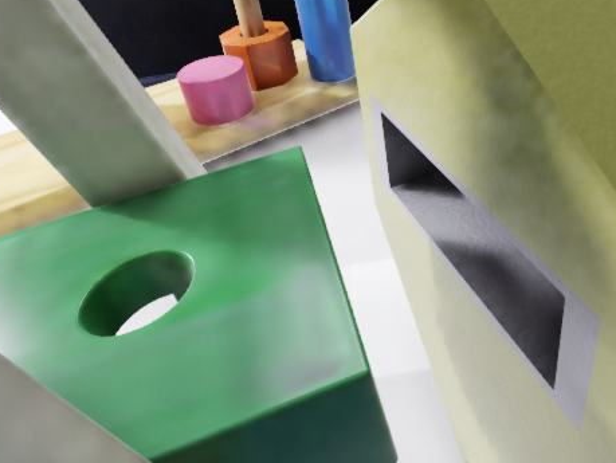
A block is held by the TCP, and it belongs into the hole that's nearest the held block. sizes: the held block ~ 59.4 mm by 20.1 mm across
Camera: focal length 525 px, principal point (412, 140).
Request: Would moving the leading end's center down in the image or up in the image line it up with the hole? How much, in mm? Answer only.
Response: 0 mm
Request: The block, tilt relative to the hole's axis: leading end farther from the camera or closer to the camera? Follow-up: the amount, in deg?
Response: 9° closer
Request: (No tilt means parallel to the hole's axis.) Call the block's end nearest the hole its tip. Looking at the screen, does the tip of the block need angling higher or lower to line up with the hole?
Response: Higher
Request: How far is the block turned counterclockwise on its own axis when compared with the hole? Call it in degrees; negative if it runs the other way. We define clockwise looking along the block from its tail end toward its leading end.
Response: 3
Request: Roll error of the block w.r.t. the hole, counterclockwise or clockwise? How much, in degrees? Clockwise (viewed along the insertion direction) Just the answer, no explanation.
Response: 3° counterclockwise
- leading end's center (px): (340, 269)
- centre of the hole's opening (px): (451, 226)
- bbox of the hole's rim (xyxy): [380, 110, 565, 391]
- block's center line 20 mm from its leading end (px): (224, 310)
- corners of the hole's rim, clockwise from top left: (380, 110), (565, 296), (554, 391), (390, 187)
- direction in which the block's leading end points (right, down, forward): [0.94, -0.30, 0.20]
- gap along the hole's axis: 22 mm
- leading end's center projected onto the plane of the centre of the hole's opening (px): (450, 224)
